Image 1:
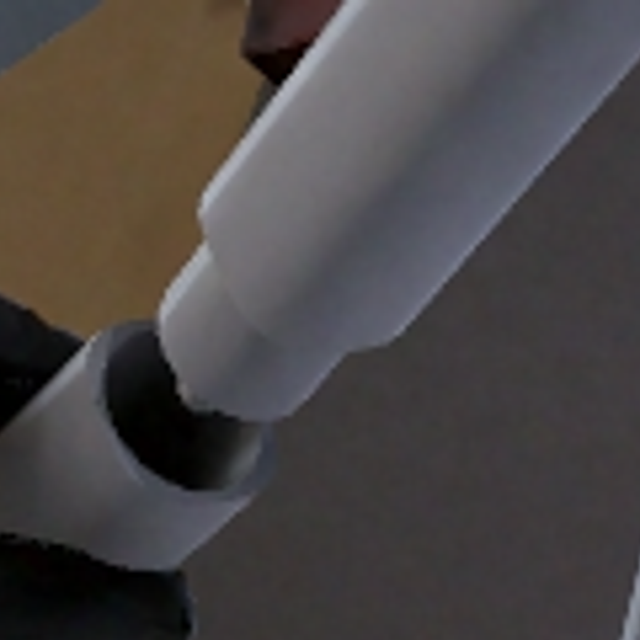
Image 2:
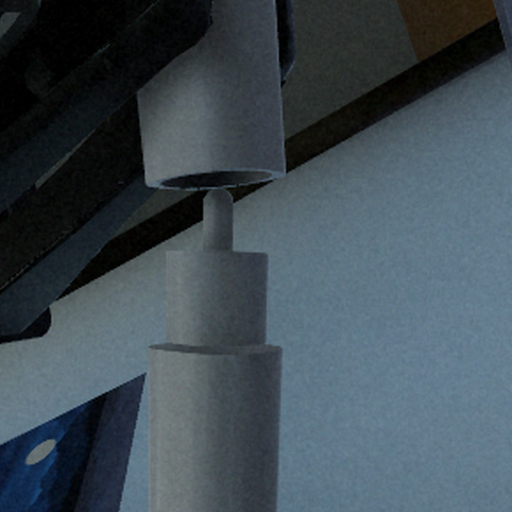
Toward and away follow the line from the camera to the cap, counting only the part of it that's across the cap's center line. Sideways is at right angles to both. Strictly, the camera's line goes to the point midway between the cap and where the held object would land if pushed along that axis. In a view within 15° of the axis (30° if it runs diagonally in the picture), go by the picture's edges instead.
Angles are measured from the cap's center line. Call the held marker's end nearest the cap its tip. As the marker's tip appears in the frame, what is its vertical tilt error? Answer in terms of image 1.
Tip tilted down

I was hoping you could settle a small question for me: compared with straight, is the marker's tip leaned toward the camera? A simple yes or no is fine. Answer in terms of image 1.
No
